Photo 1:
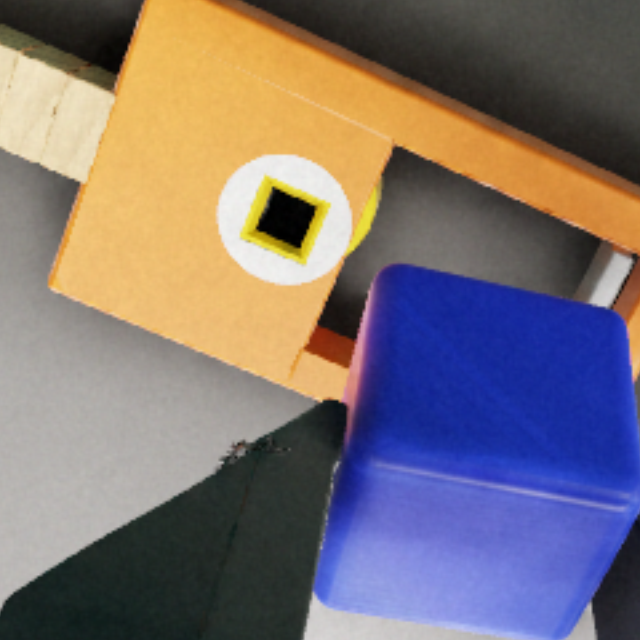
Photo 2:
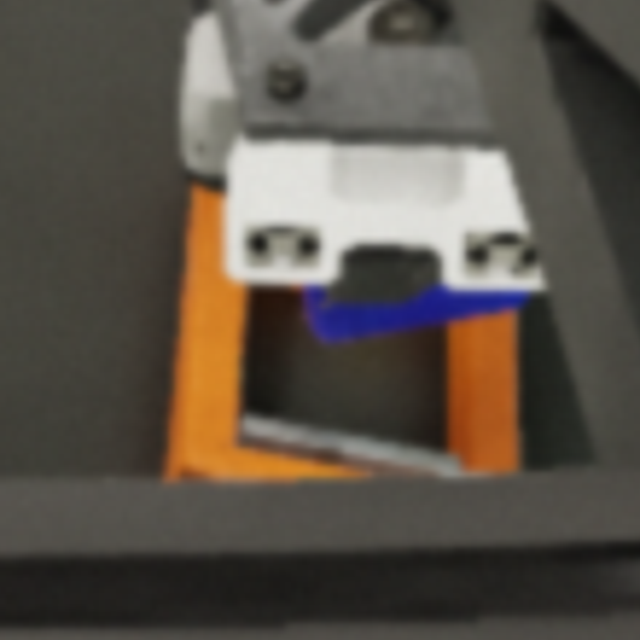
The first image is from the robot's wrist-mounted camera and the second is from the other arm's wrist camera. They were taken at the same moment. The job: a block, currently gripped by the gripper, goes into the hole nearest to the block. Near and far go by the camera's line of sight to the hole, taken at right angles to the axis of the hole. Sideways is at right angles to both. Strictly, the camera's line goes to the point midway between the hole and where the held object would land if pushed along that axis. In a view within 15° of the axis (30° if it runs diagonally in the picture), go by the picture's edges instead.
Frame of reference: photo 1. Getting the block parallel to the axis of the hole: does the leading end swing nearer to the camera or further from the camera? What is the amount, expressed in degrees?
Further, 22°
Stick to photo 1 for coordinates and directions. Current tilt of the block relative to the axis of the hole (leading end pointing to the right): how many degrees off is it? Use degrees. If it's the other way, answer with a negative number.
1
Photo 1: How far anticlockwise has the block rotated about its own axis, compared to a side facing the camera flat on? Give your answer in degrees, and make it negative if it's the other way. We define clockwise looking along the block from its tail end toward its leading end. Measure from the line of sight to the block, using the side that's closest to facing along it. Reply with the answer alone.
-13
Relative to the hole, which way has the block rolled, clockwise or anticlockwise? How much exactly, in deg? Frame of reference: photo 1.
Anticlockwise, 10°
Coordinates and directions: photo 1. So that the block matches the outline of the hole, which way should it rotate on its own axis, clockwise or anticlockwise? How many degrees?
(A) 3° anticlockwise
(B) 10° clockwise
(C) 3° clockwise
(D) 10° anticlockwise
B
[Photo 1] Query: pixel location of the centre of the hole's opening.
(478, 305)
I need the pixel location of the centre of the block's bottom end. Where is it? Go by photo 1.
(477, 362)
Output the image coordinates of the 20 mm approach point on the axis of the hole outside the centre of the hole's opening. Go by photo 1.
(478, 341)
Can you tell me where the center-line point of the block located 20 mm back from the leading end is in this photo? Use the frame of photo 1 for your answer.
(474, 453)
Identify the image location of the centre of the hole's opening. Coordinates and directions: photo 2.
(358, 356)
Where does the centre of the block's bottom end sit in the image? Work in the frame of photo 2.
(408, 243)
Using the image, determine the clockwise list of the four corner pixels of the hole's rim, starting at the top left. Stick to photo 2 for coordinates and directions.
(250, 227), (470, 272), (472, 492), (234, 446)
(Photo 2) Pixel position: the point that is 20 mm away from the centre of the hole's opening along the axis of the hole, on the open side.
(389, 285)
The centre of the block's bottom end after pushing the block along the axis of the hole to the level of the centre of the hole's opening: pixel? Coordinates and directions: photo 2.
(359, 355)
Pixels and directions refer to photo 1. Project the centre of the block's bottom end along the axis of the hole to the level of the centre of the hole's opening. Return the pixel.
(477, 303)
